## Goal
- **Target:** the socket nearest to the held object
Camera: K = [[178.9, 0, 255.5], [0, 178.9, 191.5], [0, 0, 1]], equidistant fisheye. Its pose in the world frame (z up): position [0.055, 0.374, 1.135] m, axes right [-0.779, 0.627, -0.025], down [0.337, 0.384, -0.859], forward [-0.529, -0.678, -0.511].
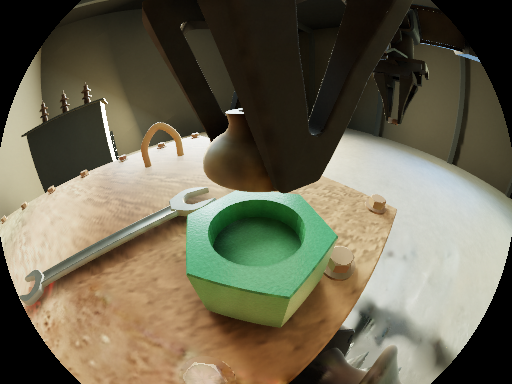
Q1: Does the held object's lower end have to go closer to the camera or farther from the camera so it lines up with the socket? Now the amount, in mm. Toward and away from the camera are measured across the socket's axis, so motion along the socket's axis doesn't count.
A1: 0.6 mm closer
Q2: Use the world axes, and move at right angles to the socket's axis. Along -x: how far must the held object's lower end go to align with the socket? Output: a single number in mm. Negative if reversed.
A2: -2.5
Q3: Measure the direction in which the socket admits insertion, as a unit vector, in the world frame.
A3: [0.00, 0.00, -1.00]
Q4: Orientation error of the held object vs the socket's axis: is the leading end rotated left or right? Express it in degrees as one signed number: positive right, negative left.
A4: +1
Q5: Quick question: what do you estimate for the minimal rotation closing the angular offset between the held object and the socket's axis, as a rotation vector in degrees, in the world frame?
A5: [0, -2, 0]
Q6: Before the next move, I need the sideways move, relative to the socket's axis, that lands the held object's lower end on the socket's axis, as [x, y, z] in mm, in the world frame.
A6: [2.5, -1.3, 0.0]
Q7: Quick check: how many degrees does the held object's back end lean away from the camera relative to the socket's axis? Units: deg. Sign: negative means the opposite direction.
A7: -1
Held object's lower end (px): [262, 164]
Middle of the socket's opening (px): [256, 226]
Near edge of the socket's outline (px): [256, 266]
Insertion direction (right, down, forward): [0.03, 0.86, 0.51]
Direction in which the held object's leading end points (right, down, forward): [0.04, 0.85, 0.53]
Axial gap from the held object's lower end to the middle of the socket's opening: 29.5 mm
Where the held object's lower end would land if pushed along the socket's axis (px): [262, 225]
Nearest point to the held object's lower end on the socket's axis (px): [254, 165]
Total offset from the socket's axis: 2.9 mm
